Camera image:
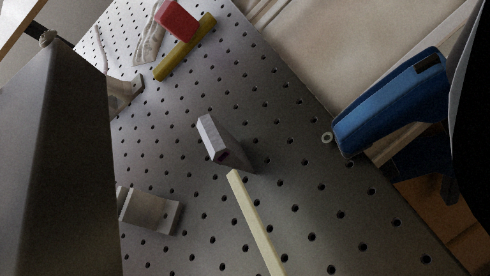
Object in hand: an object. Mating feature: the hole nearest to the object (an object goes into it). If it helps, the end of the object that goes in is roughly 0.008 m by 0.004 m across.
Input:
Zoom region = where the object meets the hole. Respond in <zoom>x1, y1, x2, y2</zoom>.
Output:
<zoom>160, 120, 260, 220</zoom>
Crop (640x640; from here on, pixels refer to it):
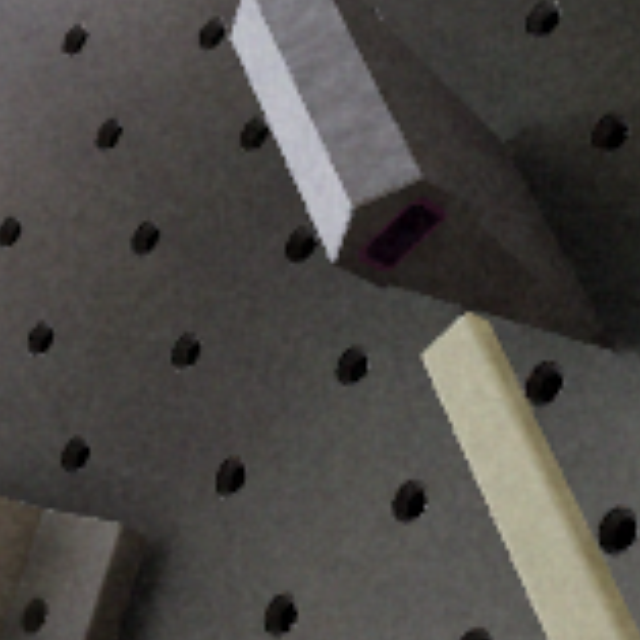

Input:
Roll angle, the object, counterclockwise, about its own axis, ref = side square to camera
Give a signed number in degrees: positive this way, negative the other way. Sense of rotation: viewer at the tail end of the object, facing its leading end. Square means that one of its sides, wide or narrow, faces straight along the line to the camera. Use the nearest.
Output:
27

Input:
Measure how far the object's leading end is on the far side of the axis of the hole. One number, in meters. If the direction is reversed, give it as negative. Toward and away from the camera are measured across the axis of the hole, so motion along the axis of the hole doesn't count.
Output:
-0.0052

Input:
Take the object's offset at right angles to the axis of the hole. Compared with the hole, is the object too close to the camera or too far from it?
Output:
Too close

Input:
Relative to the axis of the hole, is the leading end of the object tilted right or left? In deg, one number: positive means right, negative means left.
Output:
1

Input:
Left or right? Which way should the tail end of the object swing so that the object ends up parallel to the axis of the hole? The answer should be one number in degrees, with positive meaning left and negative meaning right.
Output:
-1
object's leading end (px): (453, 336)
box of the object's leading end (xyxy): [420, 309, 486, 363]
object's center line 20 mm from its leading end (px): (517, 472)
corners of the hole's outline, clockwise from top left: (361, 253), (415, 201), (443, 217), (389, 268)
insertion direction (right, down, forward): [-0.37, -0.64, 0.68]
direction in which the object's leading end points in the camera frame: [-0.35, -0.63, 0.69]
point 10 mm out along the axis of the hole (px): (431, 294)
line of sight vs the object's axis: 50°
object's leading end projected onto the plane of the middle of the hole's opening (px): (390, 207)
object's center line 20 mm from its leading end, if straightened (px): (520, 473)
